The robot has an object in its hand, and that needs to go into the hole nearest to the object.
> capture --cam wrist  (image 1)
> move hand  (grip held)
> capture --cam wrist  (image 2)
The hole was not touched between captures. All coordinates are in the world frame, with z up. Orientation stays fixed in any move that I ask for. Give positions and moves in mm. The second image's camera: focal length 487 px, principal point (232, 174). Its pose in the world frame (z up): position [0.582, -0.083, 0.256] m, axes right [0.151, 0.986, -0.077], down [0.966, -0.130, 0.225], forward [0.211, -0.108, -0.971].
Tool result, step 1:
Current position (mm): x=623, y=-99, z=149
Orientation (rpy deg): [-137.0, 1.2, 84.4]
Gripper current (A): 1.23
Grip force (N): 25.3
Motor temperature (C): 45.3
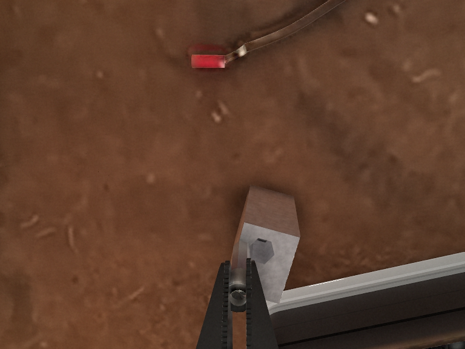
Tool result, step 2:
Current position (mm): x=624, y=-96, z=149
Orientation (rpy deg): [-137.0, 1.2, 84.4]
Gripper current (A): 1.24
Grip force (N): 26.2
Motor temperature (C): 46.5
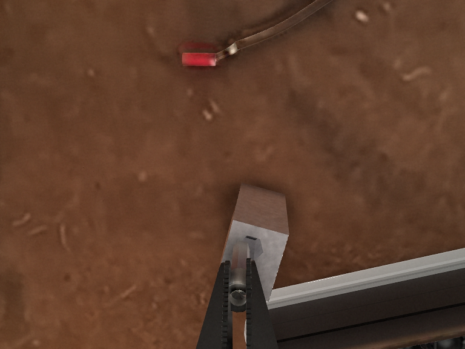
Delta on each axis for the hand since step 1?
x=1, y=3, z=0

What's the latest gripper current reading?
1.24 A

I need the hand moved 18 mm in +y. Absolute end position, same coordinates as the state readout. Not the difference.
x=624, y=-78, z=149
